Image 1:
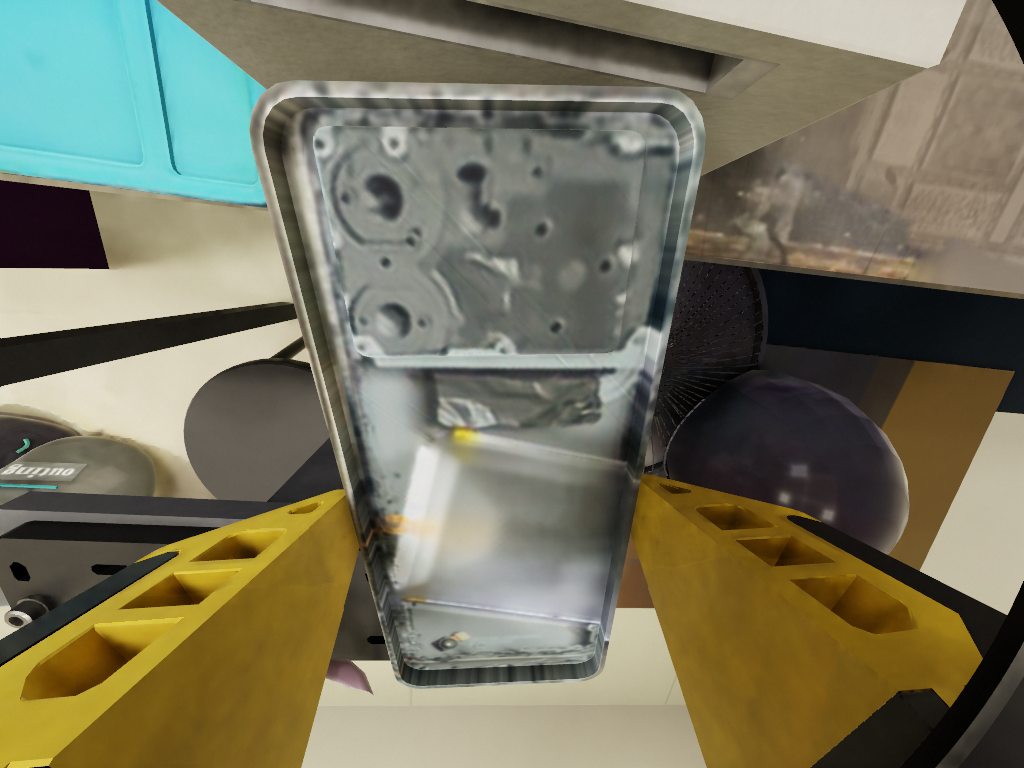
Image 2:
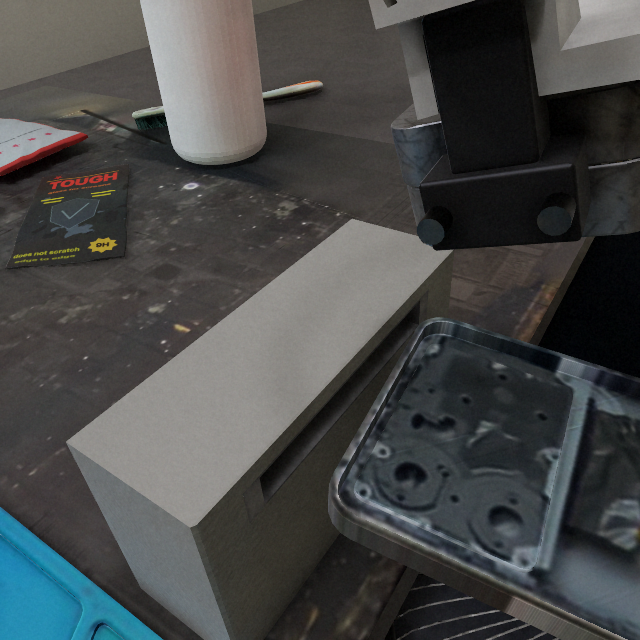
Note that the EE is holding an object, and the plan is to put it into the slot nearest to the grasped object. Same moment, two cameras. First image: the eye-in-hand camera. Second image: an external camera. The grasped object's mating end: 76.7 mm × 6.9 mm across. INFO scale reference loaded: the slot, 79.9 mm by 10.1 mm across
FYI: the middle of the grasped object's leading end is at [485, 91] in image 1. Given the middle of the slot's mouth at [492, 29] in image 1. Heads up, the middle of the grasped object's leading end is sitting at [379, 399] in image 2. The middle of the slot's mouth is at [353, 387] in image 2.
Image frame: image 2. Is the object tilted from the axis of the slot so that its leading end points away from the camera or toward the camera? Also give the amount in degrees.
Toward, 9.3°

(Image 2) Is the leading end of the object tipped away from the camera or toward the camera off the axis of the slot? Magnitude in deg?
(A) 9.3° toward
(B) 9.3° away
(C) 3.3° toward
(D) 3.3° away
A

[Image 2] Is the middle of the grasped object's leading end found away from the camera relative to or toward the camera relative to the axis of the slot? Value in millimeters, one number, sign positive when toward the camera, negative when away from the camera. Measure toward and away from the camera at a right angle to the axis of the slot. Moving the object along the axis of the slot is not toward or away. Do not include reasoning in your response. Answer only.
0.3
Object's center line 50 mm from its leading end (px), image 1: [492, 368]
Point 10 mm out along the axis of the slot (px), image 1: [485, 104]
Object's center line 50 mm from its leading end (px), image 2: [571, 472]
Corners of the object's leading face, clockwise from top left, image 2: [422, 318], [419, 334], [322, 506], [323, 489]
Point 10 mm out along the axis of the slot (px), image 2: [385, 401]
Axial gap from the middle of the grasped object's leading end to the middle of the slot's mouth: 8.4 mm
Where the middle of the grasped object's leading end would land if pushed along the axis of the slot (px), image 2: [353, 387]
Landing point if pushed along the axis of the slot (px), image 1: [490, 28]

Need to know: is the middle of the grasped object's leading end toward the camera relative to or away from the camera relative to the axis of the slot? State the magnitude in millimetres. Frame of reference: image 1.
Toward, 0.2 mm

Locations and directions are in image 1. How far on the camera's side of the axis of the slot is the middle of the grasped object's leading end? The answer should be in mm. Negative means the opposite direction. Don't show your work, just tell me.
0.2
